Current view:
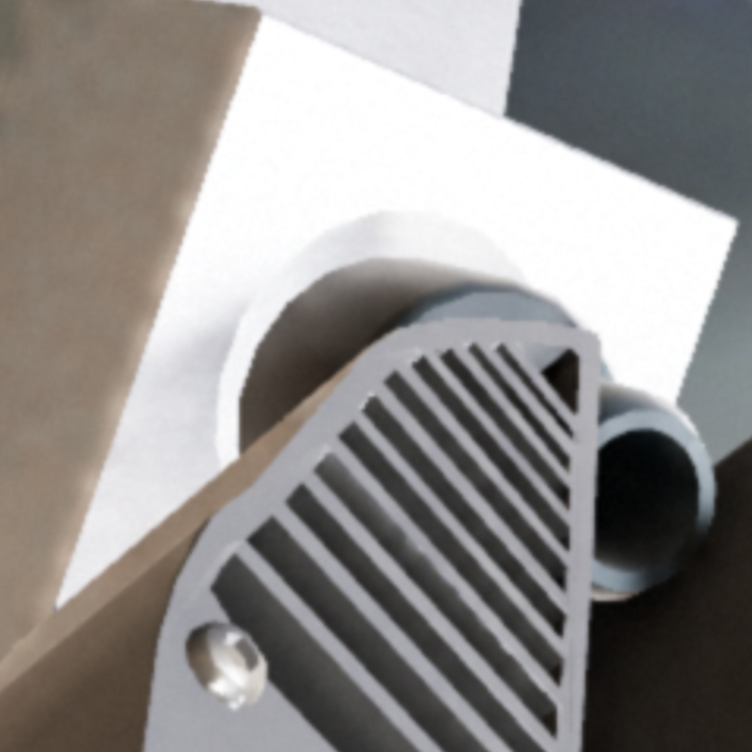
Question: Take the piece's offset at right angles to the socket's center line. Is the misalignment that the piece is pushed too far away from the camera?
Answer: No
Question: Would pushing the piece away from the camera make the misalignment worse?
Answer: No
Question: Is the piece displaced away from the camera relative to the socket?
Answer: No
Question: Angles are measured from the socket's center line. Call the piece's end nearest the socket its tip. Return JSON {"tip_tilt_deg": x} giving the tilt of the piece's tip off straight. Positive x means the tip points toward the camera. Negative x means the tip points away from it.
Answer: {"tip_tilt_deg": -5}
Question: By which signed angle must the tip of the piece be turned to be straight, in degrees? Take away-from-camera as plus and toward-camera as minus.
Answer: -5°
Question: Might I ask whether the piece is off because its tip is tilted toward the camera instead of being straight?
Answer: No
